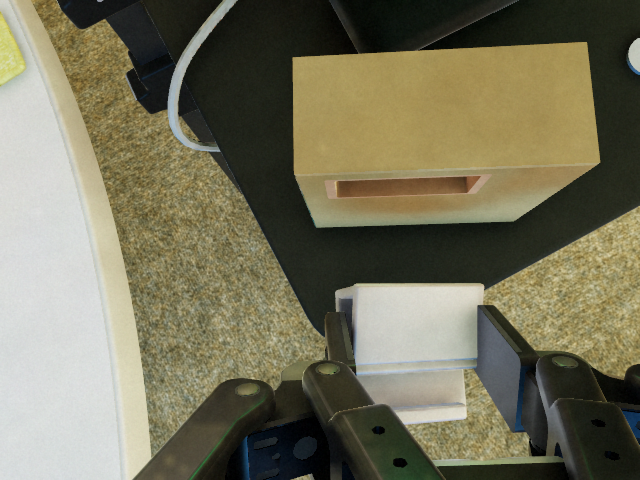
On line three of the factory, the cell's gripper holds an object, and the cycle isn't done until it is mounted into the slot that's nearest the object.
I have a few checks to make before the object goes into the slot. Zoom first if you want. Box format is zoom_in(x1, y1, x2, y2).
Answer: zoom_in(260, 100, 640, 480)
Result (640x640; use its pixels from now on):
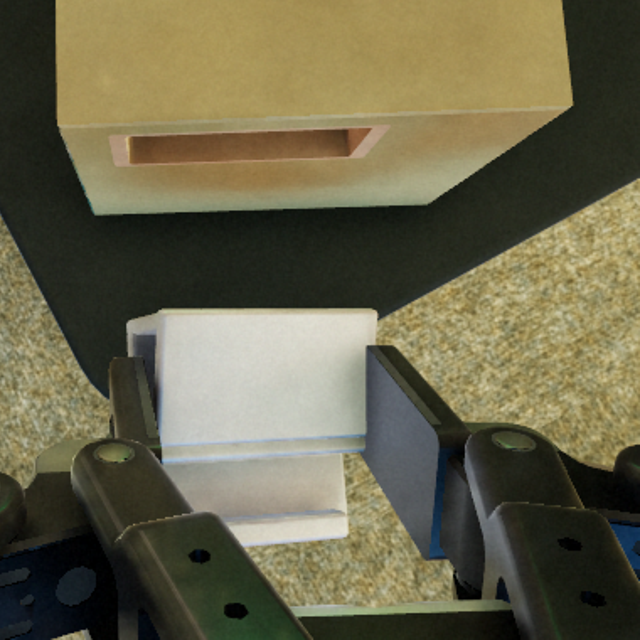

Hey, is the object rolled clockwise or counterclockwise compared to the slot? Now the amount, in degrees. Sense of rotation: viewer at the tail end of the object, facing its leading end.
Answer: Clockwise, 21 degrees

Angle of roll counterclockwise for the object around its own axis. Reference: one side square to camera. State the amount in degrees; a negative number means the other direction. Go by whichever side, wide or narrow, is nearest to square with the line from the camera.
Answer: -27

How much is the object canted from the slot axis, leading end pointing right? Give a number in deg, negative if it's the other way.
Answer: -1

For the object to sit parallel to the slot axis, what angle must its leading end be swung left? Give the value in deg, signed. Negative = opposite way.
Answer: -1

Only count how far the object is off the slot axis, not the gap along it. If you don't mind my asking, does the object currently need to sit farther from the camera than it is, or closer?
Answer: closer

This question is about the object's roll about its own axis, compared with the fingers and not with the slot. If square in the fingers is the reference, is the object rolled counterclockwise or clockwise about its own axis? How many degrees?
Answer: Clockwise, 16 degrees

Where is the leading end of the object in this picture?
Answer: (249, 312)

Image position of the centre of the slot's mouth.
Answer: (243, 147)

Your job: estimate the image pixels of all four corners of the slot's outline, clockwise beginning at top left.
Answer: (125, 136), (373, 127), (349, 156), (129, 164)

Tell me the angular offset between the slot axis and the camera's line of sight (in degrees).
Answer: 75 degrees

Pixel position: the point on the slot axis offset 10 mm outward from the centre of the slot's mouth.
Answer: (245, 199)

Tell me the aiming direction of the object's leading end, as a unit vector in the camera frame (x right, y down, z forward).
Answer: [-0.03, -0.98, 0.17]

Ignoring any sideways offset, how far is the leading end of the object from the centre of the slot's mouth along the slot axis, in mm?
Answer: 31 mm

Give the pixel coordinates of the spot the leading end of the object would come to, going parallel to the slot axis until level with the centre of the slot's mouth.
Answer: (242, 152)
